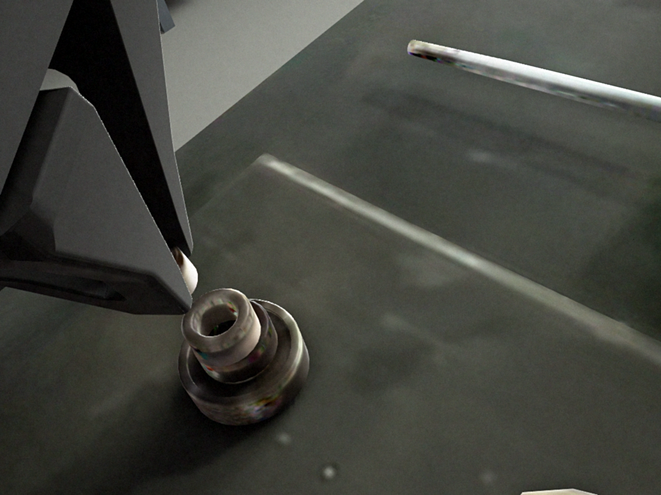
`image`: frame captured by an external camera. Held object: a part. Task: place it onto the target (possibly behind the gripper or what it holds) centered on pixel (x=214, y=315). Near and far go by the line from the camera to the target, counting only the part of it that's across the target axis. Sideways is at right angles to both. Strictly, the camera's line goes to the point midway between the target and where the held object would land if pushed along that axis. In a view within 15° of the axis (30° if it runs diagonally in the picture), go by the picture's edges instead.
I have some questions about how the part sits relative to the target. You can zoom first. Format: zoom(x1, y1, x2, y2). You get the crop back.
zoom(90, 230, 280, 420)
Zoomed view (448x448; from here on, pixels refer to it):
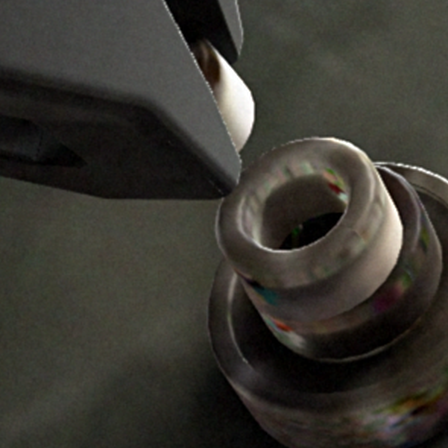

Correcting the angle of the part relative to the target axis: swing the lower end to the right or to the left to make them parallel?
Left

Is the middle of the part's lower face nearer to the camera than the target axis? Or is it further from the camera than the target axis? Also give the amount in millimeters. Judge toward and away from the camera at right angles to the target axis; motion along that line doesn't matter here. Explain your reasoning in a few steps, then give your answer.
Lower end at (199, 126), target at (293, 200)
Gap along the axis ≈ 5.5 mm
Pushed straight on, it lands at (220, 161)
Its miss has a component of 70.9 px further from the camera
Scale that way ≈ 7.8 px/mm
Offset = 70.9 / 7.8 = 9.1 mm
Answer: Further, 9.1 mm

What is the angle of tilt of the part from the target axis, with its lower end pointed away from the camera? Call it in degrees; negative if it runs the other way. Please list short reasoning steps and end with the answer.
Lower end at (199, 126)
10 mm back along its center line: (153, 81)
If it were straight, that would be at (158, 58)
The difference has a component of 14.9 px nearer to the camera
At about 7.66 px/mm, that's 14.9 / 7.66 = 1.9 mm
Its upper end leans asin(1.9 / 10) = 11° that way, so its lower end points further from the camera
Answer: 11
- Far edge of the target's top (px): (261, 147)
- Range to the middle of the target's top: 16.4 cm
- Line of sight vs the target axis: 41°
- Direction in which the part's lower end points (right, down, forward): [0.22, 0.45, 0.87]
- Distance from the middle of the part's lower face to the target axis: 9.9 mm
